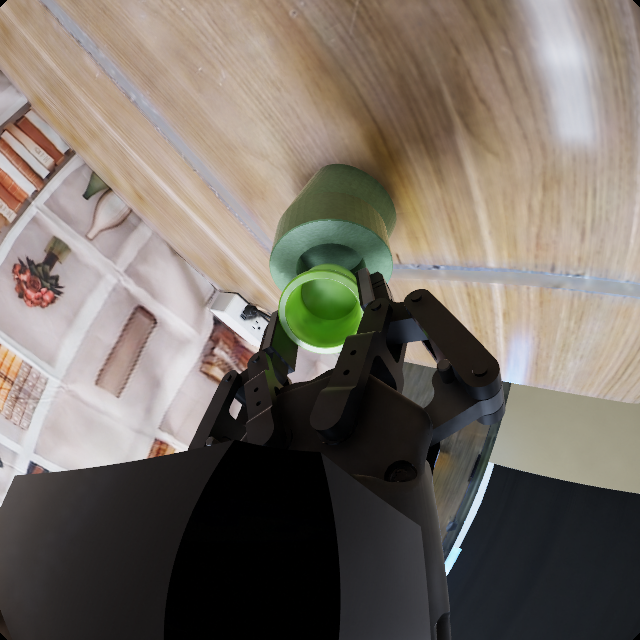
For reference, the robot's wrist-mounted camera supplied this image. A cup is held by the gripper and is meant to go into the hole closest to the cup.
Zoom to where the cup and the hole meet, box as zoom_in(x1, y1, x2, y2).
zoom_in(260, 210, 410, 360)
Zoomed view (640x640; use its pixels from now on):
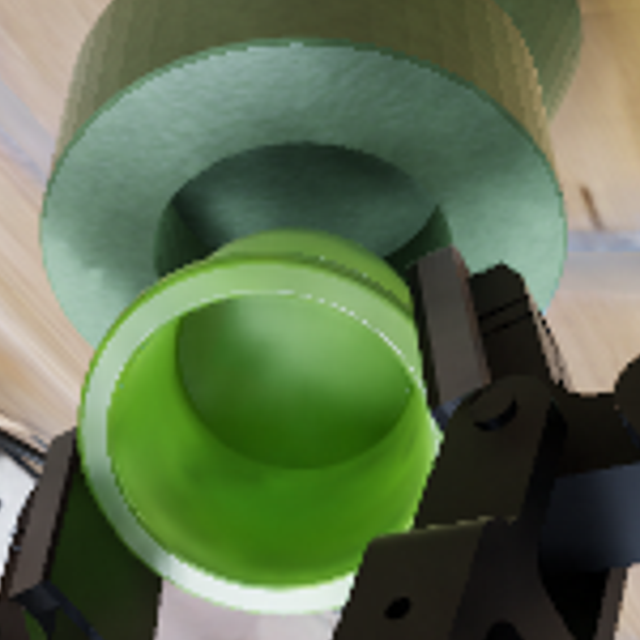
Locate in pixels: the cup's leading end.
(297, 352)
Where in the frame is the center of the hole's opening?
(303, 260)
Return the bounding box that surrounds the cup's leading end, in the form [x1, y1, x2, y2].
[168, 226, 427, 468]
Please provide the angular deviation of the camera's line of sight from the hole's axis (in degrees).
43
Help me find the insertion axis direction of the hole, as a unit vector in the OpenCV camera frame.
[0.03, -0.79, 0.61]
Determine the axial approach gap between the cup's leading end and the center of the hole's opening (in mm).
12
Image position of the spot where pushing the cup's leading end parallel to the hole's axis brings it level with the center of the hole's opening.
(297, 295)
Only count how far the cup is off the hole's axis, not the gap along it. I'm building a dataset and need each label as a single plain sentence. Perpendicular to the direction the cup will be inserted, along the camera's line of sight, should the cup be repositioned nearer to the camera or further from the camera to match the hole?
It should be repositioned nearer to the camera.
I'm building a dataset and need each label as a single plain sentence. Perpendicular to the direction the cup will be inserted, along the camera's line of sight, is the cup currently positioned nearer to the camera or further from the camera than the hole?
It is positioned further from the camera.
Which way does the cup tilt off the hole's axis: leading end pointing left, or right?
right
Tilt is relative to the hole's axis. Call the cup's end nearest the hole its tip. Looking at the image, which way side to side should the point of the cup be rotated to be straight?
Left
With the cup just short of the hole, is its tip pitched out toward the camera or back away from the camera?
Back away from the camera
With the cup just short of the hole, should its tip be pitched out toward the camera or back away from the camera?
Out toward the camera
